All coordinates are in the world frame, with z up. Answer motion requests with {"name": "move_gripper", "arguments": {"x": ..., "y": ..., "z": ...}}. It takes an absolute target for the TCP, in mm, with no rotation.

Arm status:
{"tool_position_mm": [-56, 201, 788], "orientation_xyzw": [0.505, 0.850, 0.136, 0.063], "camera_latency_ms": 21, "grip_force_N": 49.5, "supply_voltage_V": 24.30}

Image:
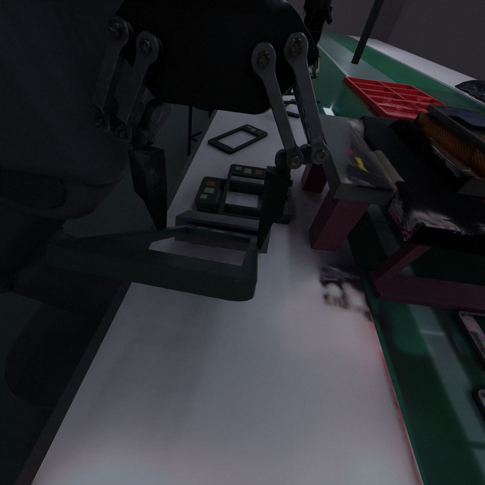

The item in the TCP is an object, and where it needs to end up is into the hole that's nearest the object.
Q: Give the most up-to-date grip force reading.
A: 49.5 N

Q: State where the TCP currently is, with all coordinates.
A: [-56, 201, 788]
